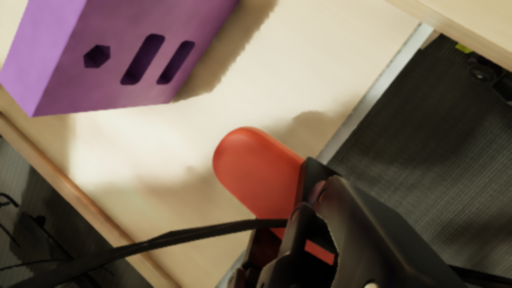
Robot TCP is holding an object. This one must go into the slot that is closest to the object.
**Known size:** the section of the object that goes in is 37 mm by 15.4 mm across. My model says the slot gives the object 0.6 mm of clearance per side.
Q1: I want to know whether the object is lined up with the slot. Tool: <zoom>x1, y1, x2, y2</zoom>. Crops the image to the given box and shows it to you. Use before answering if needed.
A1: <zoom>50, 0, 320, 270</zoom>
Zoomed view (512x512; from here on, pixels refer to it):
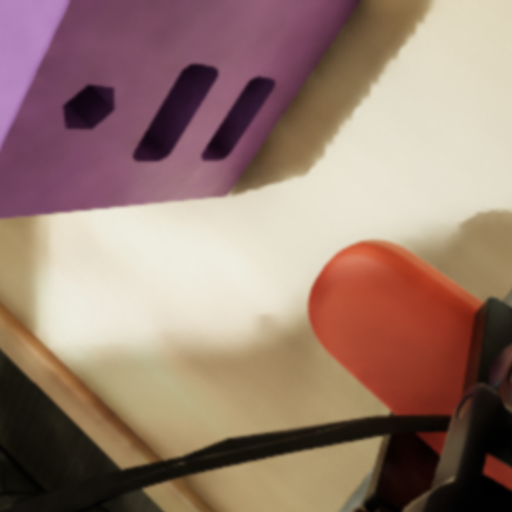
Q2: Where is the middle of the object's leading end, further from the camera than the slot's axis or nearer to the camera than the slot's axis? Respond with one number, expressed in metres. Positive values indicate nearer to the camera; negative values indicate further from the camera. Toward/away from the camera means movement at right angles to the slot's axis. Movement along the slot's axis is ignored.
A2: 0.0001
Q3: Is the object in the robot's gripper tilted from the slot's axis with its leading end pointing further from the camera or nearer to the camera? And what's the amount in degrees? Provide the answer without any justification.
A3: further, 0.4°
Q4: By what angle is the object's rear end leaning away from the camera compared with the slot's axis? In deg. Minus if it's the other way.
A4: -0.4
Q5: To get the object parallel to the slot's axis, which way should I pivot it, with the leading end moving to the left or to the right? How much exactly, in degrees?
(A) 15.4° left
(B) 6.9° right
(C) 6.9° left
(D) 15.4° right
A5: B
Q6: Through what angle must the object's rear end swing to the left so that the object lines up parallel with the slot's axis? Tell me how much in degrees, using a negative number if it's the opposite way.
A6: 6.9
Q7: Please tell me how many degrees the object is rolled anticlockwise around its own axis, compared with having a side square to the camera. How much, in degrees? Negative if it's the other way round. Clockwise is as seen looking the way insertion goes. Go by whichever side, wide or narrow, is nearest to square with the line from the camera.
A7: 24.1
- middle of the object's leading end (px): (326, 269)
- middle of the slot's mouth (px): (175, 115)
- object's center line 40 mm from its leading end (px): (432, 354)
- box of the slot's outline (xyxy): [133, 63, 218, 161]
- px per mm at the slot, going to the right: 3.2
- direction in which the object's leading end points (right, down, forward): [-0.78, -0.61, 0.15]
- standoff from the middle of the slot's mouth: 0.0695 m
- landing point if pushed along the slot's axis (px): (176, 114)
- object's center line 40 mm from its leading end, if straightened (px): (421, 367)
